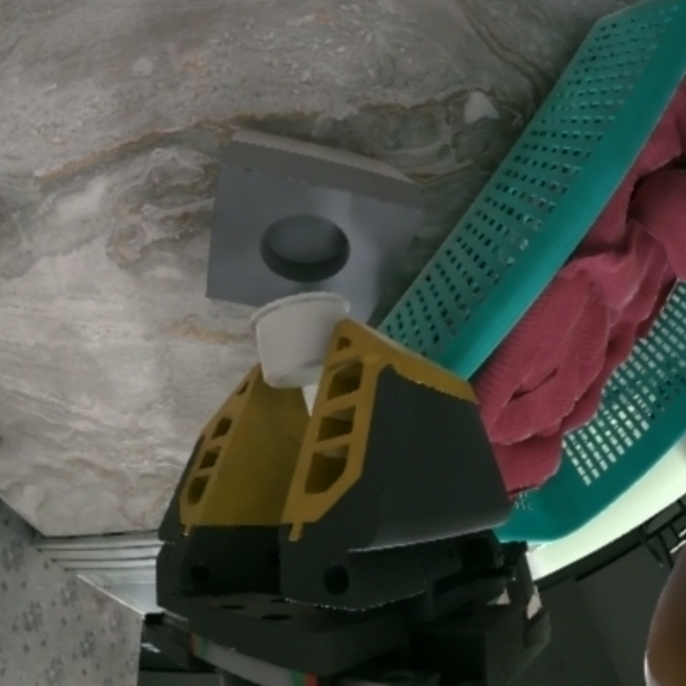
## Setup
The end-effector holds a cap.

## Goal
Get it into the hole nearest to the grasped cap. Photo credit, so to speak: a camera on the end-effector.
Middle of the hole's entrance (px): [304, 250]
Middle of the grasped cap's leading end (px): [299, 314]
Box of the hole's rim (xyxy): [259, 214, 350, 282]
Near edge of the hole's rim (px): [307, 214]
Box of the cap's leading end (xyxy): [249, 291, 348, 332]
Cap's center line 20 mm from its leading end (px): [312, 373]
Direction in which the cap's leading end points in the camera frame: [-0.20, -0.91, 0.36]
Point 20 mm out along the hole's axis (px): [301, 286]
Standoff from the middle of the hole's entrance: 39.0 mm
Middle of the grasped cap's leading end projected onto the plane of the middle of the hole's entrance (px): [305, 237]
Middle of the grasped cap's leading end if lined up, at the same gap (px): [298, 327]

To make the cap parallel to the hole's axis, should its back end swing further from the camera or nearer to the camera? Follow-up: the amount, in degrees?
Nearer, 19°

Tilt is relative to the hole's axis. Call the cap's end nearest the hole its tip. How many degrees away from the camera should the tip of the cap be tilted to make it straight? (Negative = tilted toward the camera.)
19°

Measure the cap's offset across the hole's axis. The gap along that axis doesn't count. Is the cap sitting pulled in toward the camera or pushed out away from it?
Pulled in toward the camera, 6.8 mm.
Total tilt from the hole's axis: 24°
